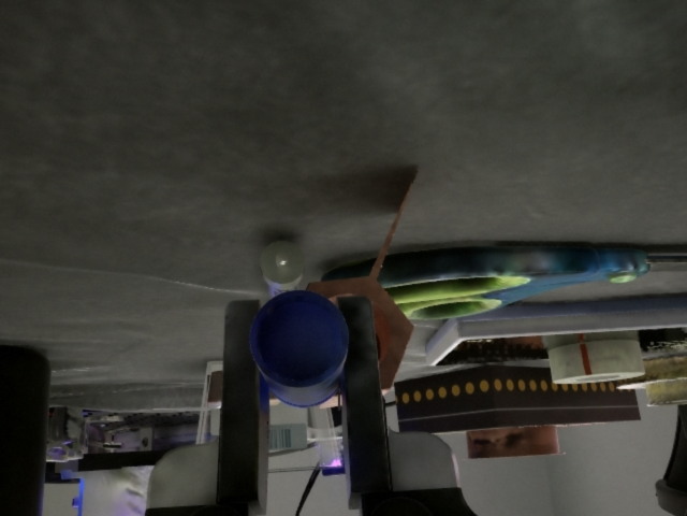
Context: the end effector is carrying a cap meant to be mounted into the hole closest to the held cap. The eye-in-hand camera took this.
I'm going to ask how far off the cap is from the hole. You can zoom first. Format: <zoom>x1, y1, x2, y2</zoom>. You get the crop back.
<zoom>70, 186, 400, 516</zoom>
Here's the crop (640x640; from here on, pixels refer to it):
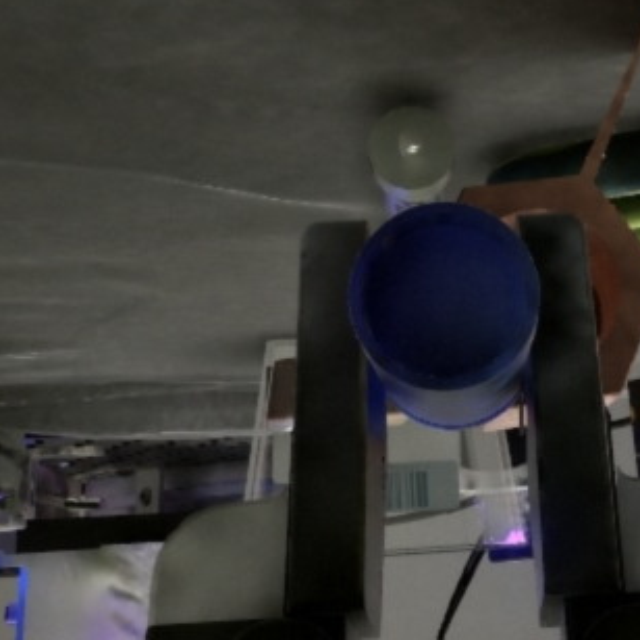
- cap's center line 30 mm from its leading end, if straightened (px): (453, 305)
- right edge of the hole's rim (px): (621, 288)
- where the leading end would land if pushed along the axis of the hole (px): (453, 351)
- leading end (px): (453, 348)
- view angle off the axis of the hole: 11°
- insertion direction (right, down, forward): [-0.06, 0.30, 0.95]
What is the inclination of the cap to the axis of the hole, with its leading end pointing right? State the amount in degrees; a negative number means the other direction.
1
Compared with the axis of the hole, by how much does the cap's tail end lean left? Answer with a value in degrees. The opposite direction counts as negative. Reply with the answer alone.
1
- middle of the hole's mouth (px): (540, 288)
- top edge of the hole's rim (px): (540, 208)
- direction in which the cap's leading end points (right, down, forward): [-0.04, 0.31, 0.95]
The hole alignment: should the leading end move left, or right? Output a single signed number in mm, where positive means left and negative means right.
-10.5
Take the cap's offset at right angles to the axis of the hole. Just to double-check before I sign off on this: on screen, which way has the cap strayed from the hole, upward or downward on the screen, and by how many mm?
Downward, 7.8 mm
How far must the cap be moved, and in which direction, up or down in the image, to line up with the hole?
7.8 mm up
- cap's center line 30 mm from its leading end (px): (447, 302)
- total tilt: 1°
